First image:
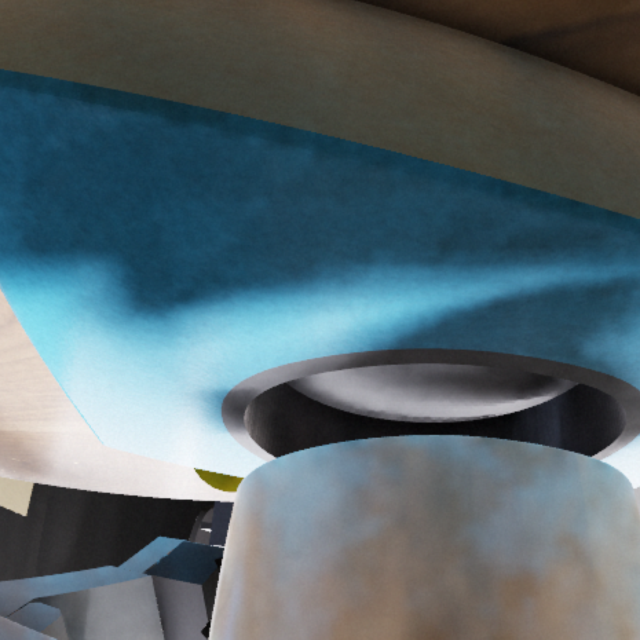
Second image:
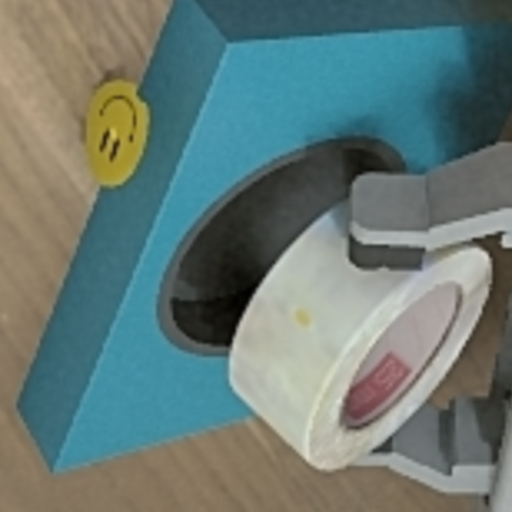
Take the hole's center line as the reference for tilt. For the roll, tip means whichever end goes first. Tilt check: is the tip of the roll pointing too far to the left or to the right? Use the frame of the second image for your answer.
left

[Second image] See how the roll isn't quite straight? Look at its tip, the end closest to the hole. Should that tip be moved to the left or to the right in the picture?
Right

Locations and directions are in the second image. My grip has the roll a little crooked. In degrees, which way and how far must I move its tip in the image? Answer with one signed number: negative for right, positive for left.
-11.1°

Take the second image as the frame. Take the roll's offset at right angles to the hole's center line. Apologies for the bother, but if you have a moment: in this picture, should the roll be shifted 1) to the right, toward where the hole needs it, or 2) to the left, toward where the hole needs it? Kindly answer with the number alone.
2

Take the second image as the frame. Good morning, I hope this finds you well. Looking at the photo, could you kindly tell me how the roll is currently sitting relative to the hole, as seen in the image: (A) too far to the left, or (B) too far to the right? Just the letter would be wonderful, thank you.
B

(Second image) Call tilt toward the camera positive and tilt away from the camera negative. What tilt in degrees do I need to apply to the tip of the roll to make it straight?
-6.2°
